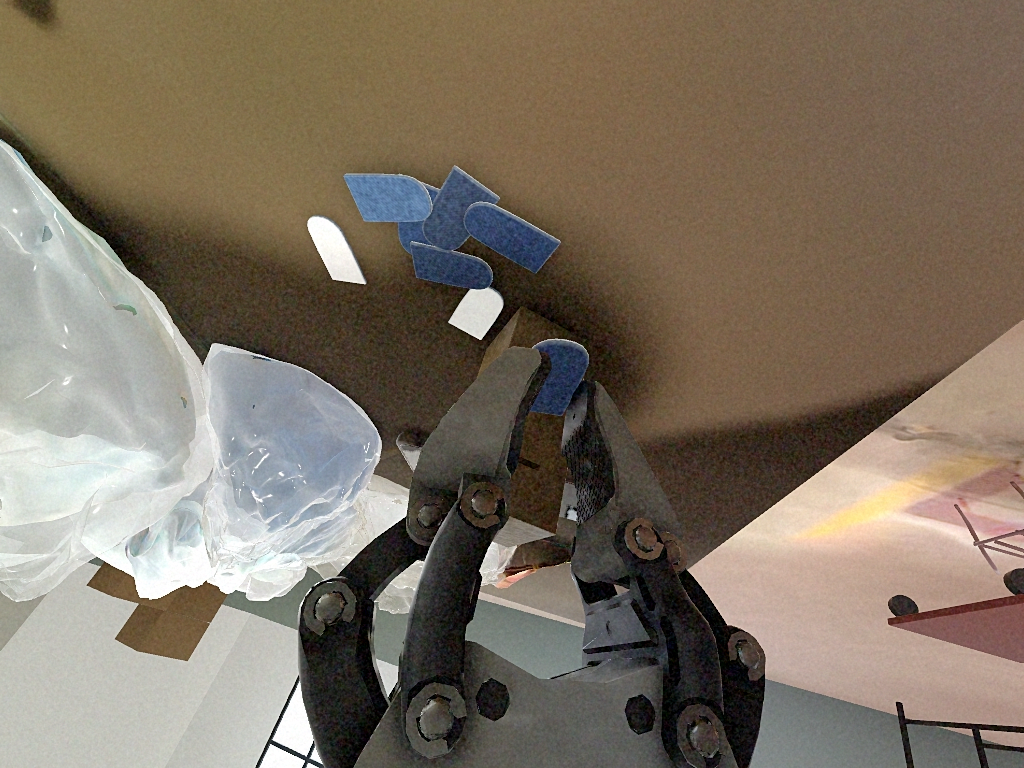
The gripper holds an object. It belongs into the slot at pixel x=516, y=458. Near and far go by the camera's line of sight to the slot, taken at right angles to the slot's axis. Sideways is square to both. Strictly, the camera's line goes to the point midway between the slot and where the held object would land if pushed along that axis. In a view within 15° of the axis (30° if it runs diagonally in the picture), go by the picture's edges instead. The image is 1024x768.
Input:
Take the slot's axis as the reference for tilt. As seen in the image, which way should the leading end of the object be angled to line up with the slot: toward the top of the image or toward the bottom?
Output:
top

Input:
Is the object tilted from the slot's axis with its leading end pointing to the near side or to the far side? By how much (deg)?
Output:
7° to the far side

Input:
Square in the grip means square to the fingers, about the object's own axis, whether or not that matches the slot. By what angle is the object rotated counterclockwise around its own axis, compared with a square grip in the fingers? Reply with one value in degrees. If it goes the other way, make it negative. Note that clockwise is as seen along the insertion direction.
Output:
1

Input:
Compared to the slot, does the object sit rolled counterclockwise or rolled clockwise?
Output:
counterclockwise

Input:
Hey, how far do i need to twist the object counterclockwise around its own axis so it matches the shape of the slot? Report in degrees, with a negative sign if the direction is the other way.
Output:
-9

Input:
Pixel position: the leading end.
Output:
(534, 409)

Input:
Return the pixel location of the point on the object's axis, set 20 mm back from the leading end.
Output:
(550, 376)

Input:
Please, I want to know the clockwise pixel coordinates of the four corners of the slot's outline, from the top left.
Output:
(494, 445), (540, 465), (538, 471), (492, 451)

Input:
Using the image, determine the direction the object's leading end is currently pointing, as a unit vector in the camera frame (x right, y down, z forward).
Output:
[-0.19, 0.55, 0.81]

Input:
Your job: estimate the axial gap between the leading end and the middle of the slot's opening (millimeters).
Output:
25.9

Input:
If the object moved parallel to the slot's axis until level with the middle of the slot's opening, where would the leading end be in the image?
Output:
(502, 434)
